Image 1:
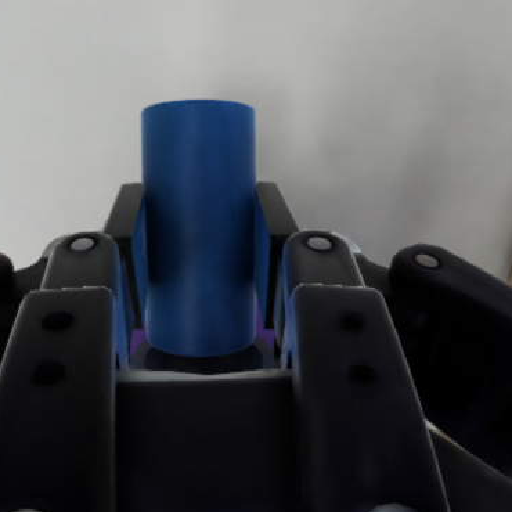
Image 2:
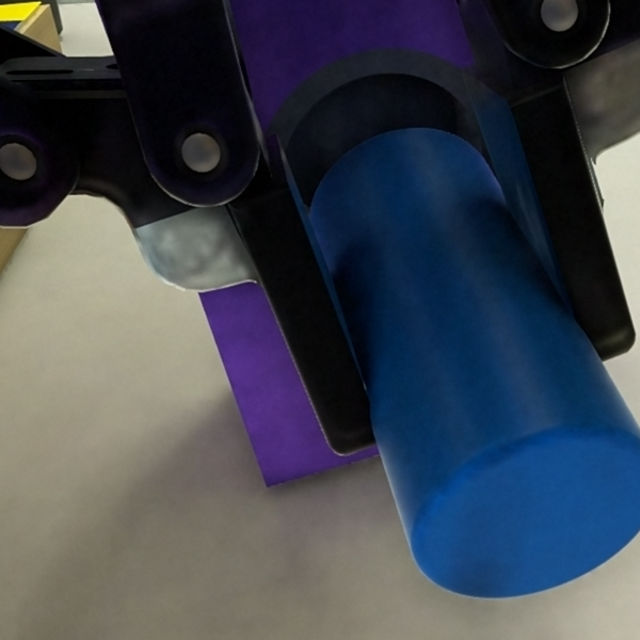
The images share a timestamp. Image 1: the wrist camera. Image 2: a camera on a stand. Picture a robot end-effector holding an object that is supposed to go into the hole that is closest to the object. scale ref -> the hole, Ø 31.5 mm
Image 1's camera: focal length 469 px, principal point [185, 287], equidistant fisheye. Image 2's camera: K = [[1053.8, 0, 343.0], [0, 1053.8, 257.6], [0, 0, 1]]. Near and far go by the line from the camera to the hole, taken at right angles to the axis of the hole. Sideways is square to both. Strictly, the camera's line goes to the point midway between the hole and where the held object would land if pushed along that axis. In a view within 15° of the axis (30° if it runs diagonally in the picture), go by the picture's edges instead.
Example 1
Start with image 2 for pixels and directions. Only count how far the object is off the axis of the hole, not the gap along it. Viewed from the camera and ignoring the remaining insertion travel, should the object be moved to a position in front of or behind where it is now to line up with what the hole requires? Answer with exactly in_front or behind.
in_front

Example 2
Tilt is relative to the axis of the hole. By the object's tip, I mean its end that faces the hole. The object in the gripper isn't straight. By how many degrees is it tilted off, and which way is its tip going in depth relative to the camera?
11°, tip toward the camera
